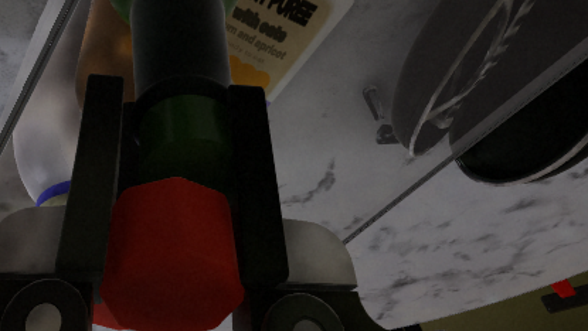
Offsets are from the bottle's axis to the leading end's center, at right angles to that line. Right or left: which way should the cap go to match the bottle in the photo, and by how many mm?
Right, 4.6 mm
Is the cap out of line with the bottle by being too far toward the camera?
No
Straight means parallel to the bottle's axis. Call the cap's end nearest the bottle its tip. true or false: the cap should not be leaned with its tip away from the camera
true
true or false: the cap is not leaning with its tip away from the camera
false
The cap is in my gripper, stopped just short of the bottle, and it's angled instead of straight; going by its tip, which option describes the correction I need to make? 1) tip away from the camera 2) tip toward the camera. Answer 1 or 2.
2
